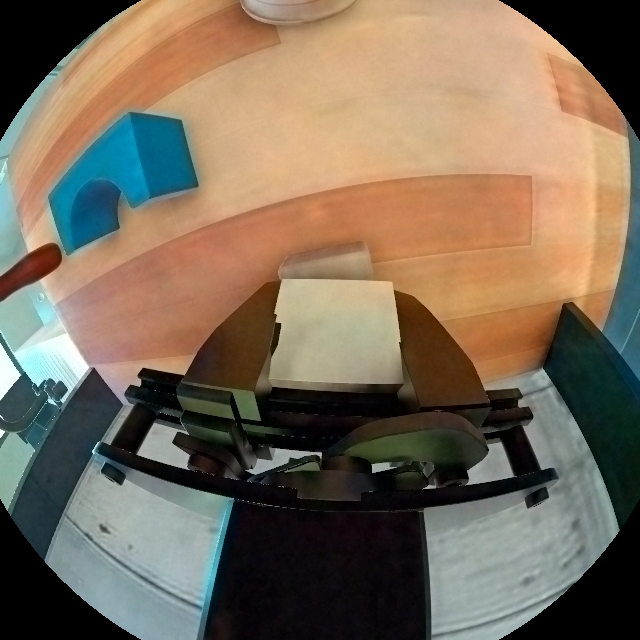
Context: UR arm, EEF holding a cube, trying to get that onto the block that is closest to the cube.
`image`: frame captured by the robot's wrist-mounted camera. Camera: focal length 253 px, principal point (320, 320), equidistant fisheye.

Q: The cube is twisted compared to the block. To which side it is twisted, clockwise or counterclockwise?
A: Clockwise
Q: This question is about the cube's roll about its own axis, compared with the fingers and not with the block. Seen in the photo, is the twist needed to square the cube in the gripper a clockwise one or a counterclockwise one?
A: It's a clockwise twist.
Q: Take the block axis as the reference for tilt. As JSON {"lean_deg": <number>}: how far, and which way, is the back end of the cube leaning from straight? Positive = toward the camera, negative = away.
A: {"lean_deg": -21}
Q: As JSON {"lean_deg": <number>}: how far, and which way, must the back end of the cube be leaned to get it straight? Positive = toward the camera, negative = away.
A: {"lean_deg": 21}
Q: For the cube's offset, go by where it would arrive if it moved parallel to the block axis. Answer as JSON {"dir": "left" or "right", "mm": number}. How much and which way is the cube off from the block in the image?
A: {"dir": "right", "mm": 2.0}
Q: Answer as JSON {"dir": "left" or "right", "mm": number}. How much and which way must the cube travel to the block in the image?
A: {"dir": "left", "mm": 2.0}
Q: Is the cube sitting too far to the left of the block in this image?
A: No
